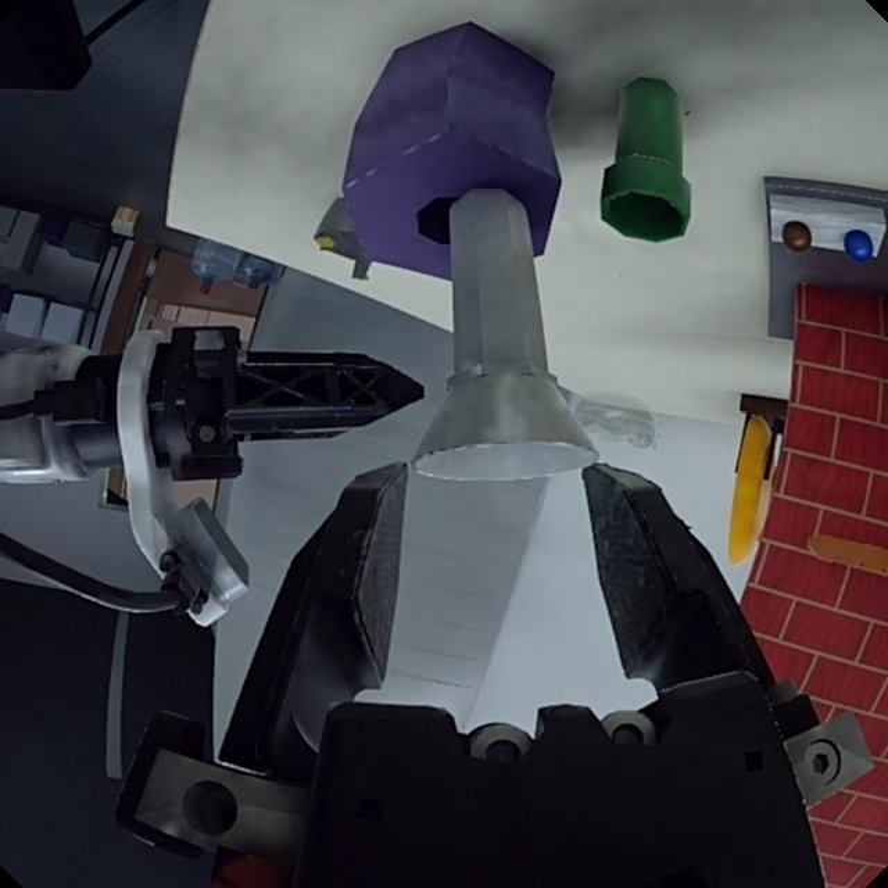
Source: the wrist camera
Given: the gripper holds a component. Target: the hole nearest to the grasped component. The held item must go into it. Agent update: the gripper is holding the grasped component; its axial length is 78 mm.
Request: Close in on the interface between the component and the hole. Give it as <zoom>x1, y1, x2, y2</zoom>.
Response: <zoom>220, 90, 660, 530</zoom>
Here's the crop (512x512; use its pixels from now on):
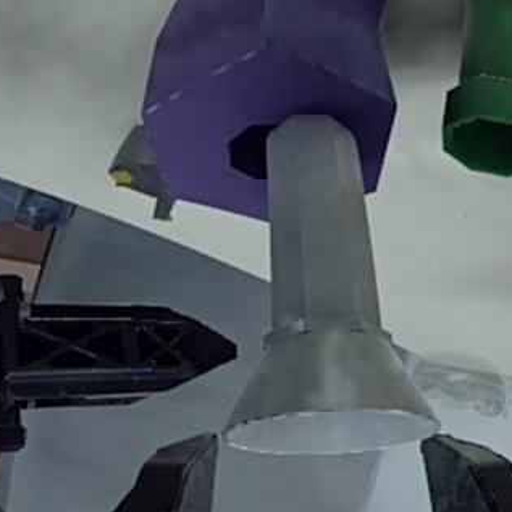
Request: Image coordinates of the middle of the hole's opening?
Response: (271, 153)
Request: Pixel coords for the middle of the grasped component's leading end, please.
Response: (309, 141)
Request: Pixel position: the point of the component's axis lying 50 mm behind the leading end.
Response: (323, 308)
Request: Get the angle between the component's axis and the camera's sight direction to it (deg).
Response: 45°
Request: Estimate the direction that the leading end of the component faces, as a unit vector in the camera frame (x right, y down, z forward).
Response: [-0.01, -0.97, 0.24]
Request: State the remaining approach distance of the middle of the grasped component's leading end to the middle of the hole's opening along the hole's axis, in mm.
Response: 1.2 mm
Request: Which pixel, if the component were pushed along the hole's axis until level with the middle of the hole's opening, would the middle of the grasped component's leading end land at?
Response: (309, 138)
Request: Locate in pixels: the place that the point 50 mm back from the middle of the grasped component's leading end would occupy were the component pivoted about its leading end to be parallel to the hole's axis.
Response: (321, 310)
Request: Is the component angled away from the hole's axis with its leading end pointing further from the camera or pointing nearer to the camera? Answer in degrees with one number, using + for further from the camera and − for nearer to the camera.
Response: 1
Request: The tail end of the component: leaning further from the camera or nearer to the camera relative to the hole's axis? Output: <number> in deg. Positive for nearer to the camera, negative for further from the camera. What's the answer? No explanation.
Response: 1
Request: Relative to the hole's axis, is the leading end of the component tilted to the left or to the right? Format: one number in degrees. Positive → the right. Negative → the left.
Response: 0
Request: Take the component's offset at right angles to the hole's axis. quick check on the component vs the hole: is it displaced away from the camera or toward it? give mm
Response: toward the camera, 5.4 mm
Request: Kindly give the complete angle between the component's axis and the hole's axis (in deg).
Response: 2°
